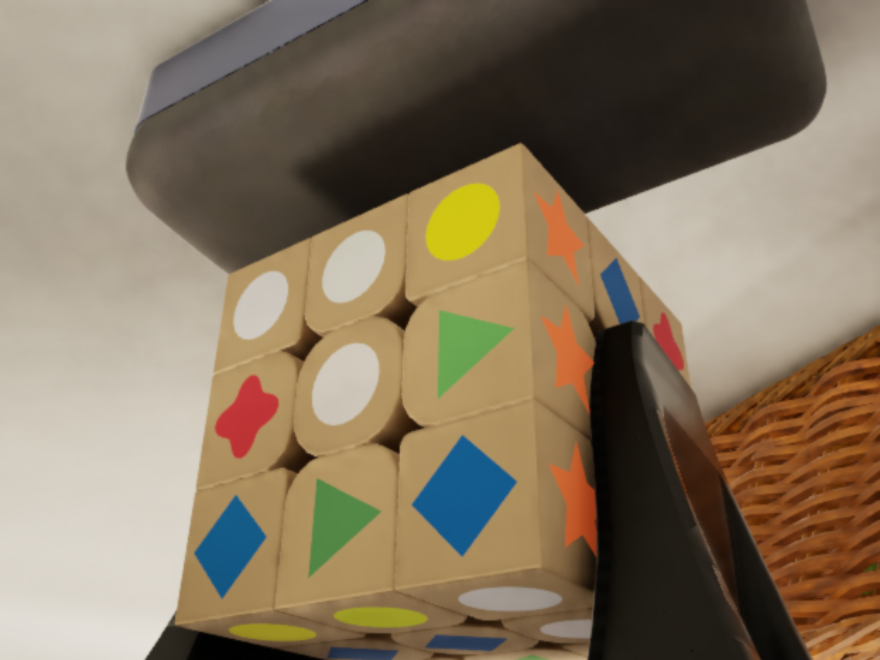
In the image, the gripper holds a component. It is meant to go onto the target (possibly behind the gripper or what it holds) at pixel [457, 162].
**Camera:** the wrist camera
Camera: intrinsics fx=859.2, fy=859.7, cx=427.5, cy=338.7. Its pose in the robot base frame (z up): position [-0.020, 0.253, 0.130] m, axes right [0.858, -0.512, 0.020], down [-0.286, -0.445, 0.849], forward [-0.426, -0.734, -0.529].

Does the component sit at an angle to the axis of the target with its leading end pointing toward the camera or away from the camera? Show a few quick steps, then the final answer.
Leading end at [462, 298]
50 mm back along its center line: [461, 598]
If it were straight, that would be at [477, 594]
The difference has a component of 3.8 px away from the camera
At about 1.95 px/mm, that's 3.8 / 1.95 = 1.9 mm
Its back end leans asin(1.9 / 50) = 2° that way, so its leading end points toward the camera
Answer: Toward
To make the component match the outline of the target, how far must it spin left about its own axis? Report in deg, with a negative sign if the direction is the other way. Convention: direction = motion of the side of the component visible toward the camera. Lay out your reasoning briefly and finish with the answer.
Across its leading end, its midline runs from [338, 342] to [614, 244]
Matched to the target, that would run from [330, 337] to [620, 252]
So it's rolled about 5° left
Answer: -5
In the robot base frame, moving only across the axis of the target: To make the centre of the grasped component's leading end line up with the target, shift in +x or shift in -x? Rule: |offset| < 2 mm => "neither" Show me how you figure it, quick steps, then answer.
Move right ≈ 0.2 mm, along [0.89, -0.46, 0.00]
Move away from the camera ≈ -13.0 mm, along [-0.46, -0.89, 0.00]
x: 0.2 × 0.89 + -13.0 × -0.46 = 6.2 mm
Answer: +x
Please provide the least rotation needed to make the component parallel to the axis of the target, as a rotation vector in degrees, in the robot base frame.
[-1, 3, 0]
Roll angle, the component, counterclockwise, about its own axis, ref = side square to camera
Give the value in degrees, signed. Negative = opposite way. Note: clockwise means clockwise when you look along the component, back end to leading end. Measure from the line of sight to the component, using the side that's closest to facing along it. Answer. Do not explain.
34
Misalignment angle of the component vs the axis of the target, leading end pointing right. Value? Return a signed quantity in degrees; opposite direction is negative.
3
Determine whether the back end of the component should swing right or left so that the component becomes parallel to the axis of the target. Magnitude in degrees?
Right, 3°
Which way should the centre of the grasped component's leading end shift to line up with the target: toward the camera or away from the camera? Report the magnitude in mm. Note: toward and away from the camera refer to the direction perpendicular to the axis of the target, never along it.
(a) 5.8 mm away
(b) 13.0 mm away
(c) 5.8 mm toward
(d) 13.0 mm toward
d
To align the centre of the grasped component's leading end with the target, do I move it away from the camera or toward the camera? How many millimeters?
Toward, 13.0 mm
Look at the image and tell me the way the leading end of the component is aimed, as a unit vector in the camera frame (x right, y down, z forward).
[0.02, -0.87, 0.49]
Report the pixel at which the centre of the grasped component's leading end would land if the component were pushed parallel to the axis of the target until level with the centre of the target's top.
[458, 212]
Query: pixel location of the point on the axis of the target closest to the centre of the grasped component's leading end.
[461, 251]
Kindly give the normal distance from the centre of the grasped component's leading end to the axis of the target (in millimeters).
13.0 mm
